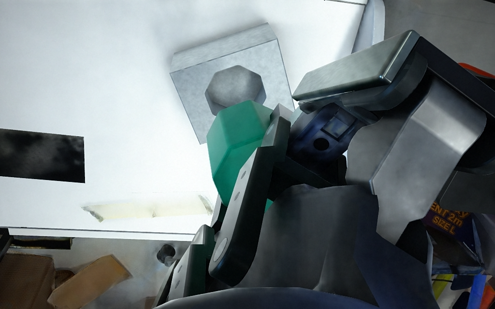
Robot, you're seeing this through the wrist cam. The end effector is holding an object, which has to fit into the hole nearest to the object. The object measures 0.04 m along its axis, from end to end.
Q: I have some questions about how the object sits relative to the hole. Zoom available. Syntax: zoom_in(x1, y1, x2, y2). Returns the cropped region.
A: zoom_in(150, 0, 350, 200)
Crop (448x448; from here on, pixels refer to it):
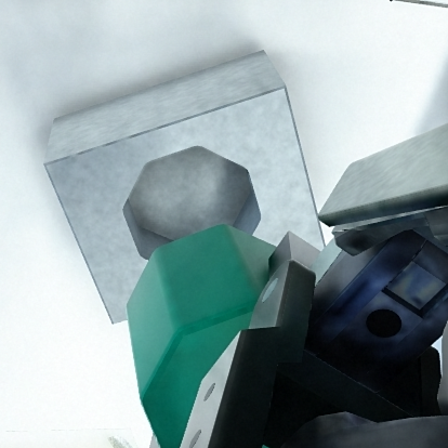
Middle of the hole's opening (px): (193, 214)
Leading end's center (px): (215, 307)
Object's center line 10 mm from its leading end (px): (222, 327)
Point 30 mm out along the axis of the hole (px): (200, 256)
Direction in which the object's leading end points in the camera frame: [-0.17, -0.48, 0.86]
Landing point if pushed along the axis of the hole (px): (192, 189)
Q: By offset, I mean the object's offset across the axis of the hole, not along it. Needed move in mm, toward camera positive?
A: -7.8 mm
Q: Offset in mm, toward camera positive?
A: 7.8 mm
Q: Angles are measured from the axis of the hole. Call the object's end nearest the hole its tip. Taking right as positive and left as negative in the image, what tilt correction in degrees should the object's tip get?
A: 4.4°
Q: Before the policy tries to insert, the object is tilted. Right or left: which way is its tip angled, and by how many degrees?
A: Left, 4.4 degrees
